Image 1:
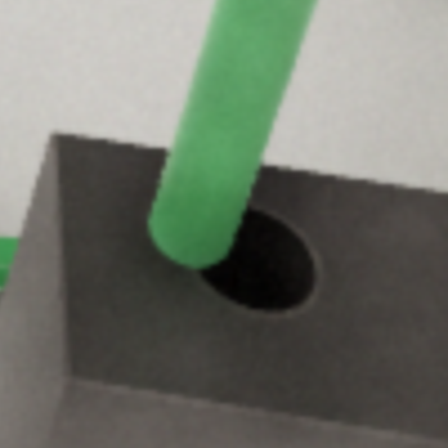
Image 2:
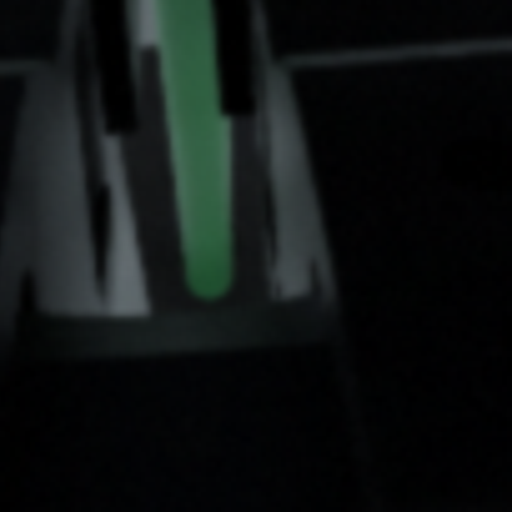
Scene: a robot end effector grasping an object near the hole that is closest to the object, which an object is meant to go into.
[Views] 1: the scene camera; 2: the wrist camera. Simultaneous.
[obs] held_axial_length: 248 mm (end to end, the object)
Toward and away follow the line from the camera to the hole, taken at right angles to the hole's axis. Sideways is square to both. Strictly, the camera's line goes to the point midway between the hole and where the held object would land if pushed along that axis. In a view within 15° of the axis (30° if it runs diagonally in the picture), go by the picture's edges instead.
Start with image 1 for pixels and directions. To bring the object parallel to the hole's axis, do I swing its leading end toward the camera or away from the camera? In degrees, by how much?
toward, 8°
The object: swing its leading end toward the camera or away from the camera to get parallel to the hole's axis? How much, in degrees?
toward, 8°
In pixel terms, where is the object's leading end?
(190, 230)
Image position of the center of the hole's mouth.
(251, 257)
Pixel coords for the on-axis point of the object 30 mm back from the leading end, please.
(253, 33)
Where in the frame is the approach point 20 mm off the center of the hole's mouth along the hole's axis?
(312, 114)
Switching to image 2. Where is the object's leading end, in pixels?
(209, 276)
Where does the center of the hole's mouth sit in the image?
(208, 246)
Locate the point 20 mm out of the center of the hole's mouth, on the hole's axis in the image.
(189, 207)
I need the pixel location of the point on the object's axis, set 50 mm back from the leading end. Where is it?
(201, 189)
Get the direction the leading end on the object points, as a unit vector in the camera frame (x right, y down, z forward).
[0.06, 0.40, 0.91]
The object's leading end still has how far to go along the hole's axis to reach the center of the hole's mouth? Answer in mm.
1.5 mm
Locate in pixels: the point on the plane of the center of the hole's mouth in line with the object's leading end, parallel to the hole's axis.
(210, 279)
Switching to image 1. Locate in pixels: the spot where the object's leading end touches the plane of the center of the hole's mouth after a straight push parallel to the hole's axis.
(186, 240)
